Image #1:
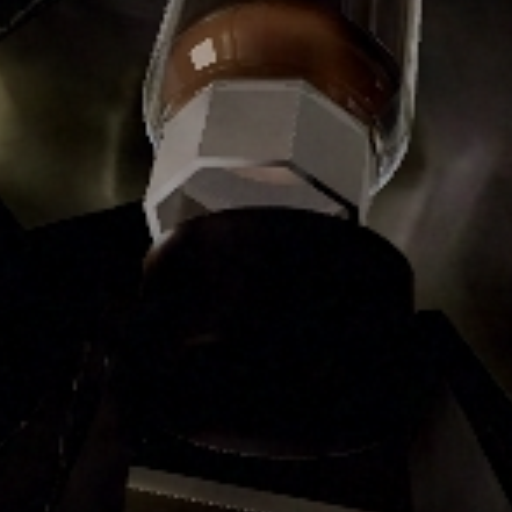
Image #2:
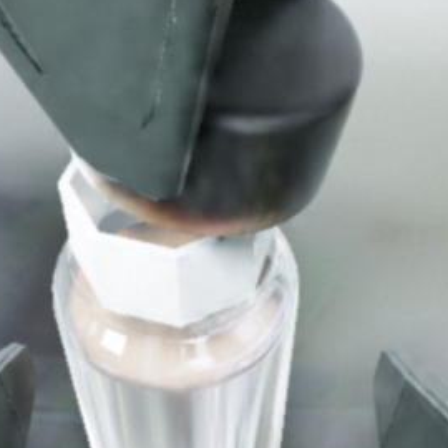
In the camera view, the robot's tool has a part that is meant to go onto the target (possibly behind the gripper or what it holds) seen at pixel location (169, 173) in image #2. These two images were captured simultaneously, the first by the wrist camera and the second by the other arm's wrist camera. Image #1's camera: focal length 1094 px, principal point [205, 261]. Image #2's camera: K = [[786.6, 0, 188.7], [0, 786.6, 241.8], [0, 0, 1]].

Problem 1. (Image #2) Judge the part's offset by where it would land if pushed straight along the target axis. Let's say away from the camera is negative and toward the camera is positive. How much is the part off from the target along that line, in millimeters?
-2.2 mm
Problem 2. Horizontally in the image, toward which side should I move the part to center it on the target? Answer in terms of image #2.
The left.
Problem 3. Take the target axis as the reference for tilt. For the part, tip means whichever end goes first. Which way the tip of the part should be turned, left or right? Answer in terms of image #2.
It should be turned to the right.
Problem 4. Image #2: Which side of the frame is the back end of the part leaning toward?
Right
